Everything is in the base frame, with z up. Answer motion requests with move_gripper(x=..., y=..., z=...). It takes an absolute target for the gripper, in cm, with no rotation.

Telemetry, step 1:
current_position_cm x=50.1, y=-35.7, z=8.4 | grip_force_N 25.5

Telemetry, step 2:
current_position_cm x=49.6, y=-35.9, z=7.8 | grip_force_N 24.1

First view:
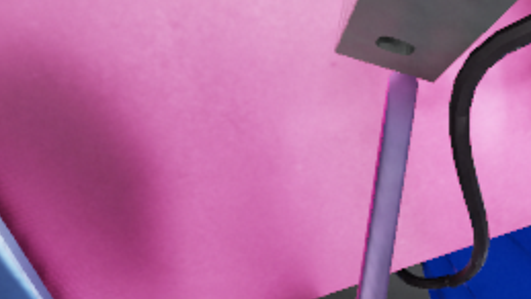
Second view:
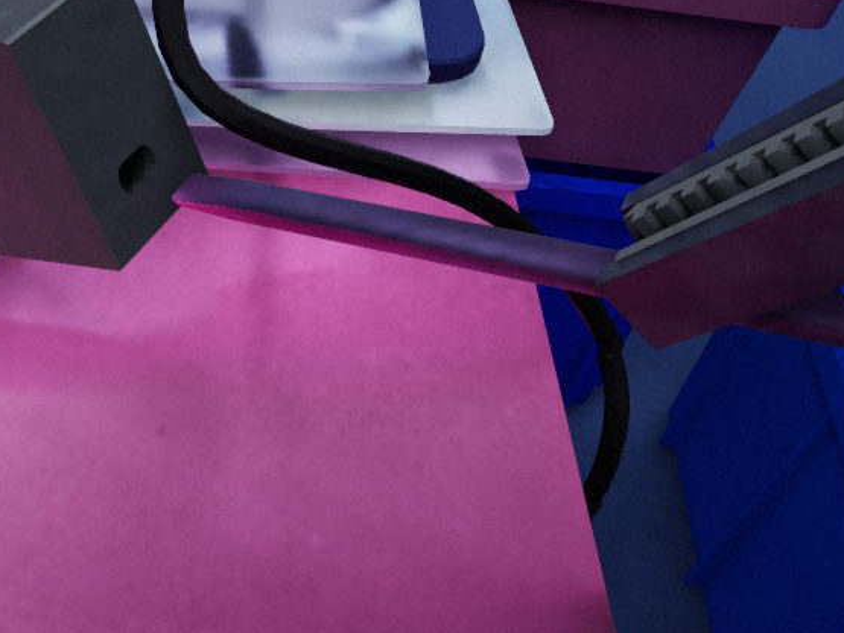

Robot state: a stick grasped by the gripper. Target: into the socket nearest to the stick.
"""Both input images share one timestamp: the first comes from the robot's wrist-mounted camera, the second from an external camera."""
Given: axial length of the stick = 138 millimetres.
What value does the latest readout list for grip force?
24.1 N
